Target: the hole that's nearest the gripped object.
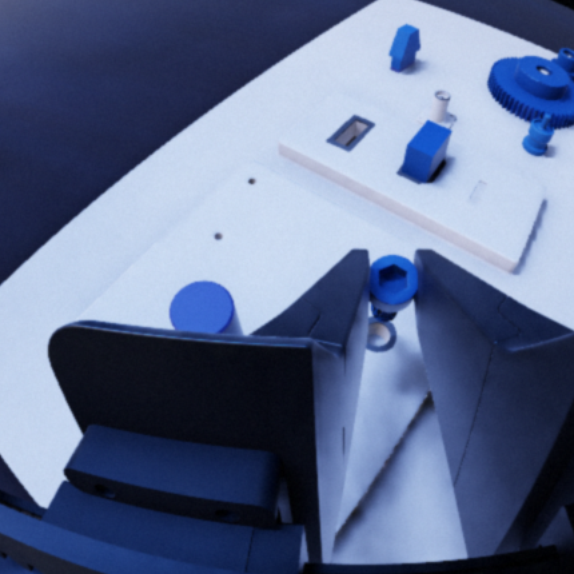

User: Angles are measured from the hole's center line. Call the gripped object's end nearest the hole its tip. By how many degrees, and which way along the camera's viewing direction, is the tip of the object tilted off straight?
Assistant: 13° away from the camera
